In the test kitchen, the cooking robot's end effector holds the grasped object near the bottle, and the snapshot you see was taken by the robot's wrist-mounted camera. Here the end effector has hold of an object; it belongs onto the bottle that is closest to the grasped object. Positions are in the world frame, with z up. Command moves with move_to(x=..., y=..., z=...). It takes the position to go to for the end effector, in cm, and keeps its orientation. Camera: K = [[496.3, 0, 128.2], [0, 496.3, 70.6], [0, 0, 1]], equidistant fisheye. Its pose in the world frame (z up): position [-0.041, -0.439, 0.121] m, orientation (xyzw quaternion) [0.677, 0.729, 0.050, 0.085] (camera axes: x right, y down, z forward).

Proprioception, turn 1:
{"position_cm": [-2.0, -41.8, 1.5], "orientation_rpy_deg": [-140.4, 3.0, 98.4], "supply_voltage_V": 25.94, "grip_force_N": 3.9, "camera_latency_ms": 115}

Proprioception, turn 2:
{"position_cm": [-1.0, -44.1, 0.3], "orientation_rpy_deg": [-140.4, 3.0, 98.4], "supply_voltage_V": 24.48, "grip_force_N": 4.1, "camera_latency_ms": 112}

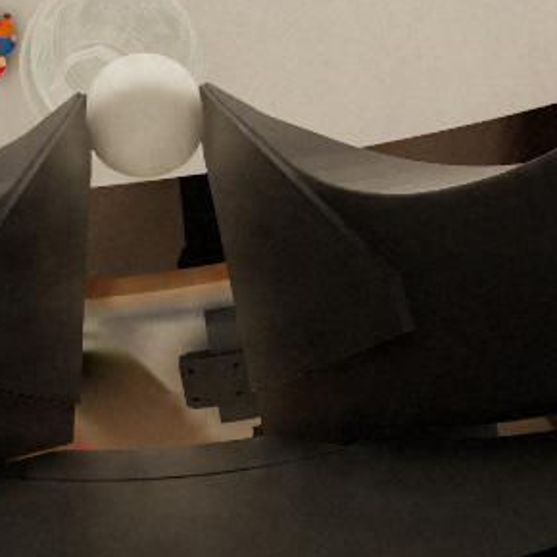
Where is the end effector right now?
[-1.0, -44.1, 0.3]
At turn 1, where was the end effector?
[-2.0, -41.8, 1.5]
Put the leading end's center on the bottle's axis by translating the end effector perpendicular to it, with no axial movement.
move_to(x=-1.1, y=-45.4, z=0.3)
